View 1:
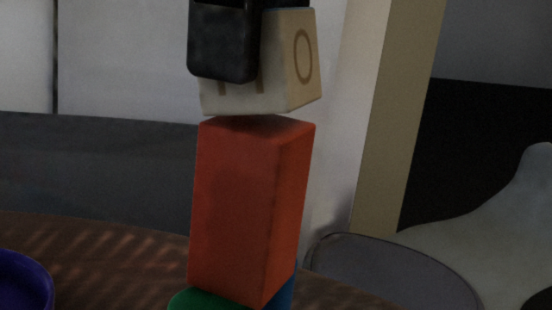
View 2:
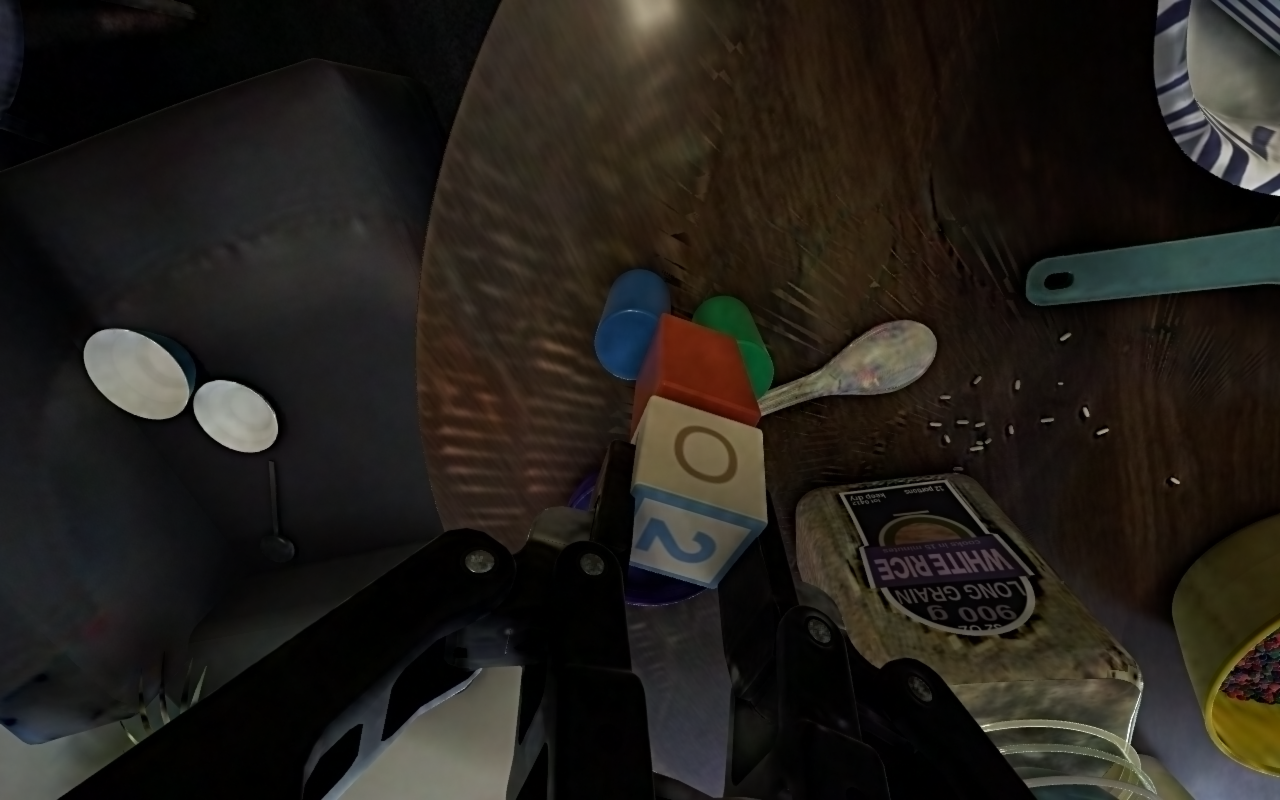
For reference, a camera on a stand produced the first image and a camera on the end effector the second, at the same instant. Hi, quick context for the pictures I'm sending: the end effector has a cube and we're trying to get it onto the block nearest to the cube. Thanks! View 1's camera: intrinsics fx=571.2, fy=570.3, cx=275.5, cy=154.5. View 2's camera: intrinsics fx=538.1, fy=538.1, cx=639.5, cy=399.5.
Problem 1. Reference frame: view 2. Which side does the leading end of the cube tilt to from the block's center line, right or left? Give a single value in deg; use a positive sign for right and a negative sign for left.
6.6

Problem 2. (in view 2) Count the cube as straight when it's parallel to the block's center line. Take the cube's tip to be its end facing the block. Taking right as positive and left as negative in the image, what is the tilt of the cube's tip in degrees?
6.6°

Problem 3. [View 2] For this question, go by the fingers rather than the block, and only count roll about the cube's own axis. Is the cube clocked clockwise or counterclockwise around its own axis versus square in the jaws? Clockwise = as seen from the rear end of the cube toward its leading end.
Counterclockwise

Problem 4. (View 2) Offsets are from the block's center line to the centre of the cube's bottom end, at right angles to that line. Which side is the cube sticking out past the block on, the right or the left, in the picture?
left

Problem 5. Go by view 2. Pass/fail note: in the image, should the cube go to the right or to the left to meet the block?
To the right

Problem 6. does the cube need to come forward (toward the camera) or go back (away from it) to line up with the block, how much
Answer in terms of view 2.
back, 0.9 mm

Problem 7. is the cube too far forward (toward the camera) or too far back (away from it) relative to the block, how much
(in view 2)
too far forward, 0.9 mm

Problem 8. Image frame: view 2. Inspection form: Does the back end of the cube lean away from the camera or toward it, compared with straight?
The back end leans 12.8° away from the camera.

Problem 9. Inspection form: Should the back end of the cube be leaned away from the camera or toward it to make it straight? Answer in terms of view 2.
The back end should be leaned 12.8° toward the camera.

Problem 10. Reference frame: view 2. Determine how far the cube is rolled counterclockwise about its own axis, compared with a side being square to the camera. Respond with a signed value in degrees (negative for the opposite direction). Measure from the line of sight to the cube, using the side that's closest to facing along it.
-16.8

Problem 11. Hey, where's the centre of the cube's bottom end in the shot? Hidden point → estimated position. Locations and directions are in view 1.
[264, 107]

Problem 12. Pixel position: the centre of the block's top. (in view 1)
[259, 122]

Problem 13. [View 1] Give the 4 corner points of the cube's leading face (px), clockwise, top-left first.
[200, 117], [244, 102], [323, 98], [289, 114]

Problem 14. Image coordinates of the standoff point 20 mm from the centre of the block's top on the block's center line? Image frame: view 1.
[266, 61]

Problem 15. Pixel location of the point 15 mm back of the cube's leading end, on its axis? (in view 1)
[259, 61]

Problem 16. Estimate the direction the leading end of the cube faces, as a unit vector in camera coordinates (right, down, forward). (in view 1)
[0.10, 0.97, 0.22]

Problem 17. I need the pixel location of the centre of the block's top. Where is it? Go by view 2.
[692, 441]

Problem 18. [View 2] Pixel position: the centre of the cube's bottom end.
[687, 448]

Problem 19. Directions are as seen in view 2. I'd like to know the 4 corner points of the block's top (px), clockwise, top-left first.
[661, 379], [764, 414], [720, 496], [625, 466]

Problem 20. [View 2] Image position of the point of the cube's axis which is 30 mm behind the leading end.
[679, 541]

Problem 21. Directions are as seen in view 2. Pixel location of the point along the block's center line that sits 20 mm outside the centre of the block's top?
[696, 484]

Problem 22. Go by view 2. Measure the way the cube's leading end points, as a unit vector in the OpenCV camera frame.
[0.13, -0.65, 0.75]

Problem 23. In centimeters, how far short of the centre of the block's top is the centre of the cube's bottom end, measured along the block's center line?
0.48 cm

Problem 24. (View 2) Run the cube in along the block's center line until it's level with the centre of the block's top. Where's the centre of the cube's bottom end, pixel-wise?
[686, 439]

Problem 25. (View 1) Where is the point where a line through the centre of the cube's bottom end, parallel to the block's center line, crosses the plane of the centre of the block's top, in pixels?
[262, 121]

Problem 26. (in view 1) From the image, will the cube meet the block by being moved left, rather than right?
Yes
